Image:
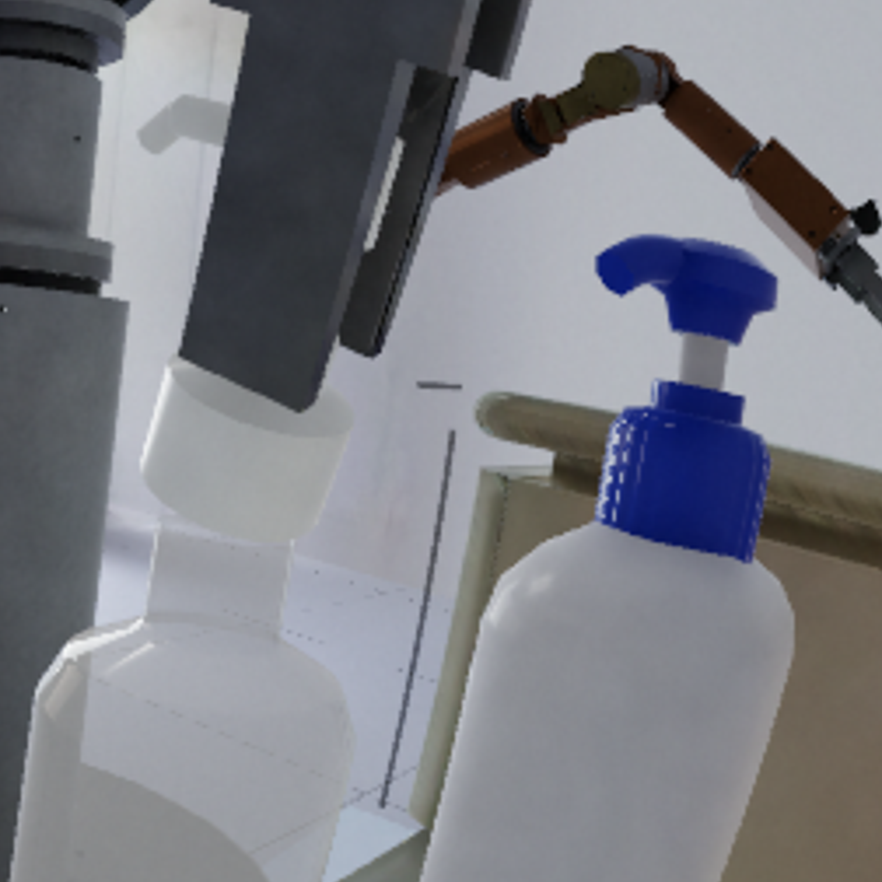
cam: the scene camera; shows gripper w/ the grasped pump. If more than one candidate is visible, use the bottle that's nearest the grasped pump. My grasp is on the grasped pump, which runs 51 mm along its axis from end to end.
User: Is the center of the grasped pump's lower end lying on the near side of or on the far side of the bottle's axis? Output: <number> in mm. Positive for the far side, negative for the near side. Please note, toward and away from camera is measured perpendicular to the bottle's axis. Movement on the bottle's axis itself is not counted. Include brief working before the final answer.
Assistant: Leading end at (230, 490), bottle at (211, 626)
Gap along the axis ≈ 18.6 mm
Pushed straight on, it lands at (209, 624)
Its miss has a component of 1.1 px to the far side
Scale that way ≈ 1.91 px/mm
Offset = 1.1 / 1.91 = 0.6 mm
So: 0.6
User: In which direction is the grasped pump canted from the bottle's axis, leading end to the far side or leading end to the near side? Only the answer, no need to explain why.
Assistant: Far side
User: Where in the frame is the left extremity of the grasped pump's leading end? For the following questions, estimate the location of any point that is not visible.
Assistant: (139, 466)
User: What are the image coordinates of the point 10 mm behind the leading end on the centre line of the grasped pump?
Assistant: (249, 424)
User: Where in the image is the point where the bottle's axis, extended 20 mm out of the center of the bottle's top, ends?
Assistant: (233, 481)
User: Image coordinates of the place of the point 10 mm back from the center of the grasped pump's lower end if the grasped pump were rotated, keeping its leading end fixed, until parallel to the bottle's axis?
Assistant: (240, 416)
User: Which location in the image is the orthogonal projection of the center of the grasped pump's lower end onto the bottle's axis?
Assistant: (232, 491)
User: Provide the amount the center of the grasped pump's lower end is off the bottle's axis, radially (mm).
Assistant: 0.7
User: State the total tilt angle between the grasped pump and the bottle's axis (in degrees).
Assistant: 20
